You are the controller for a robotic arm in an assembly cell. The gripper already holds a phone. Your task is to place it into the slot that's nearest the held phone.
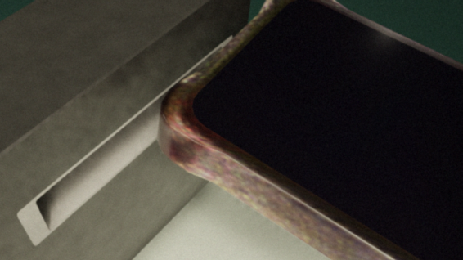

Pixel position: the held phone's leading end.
(221, 53)
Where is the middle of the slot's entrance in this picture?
(142, 131)
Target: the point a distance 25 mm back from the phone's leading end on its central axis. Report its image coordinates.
(289, 90)
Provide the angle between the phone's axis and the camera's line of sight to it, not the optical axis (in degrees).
72°
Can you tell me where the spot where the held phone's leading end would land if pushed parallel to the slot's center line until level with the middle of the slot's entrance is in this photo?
(208, 46)
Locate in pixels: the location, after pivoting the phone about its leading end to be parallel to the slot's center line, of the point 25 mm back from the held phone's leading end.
(288, 85)
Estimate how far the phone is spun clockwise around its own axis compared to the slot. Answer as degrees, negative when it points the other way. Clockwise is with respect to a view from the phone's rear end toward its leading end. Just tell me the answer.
+1
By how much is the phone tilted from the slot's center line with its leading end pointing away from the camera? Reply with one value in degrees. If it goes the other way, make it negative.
-8
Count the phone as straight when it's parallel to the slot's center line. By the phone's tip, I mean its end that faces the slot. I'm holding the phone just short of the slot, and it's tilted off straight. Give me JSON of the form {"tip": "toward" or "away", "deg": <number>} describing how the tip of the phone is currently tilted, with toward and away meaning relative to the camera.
{"tip": "toward", "deg": 8}
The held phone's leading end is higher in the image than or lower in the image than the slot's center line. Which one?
Higher
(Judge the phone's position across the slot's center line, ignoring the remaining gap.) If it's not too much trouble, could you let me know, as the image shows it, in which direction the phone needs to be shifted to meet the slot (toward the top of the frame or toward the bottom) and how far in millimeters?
Toward the bottom of the frame, 34.0 mm
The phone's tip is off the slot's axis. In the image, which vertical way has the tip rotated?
Up
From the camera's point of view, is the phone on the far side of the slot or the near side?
The far side
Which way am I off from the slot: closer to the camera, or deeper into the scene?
Deeper into the scene.
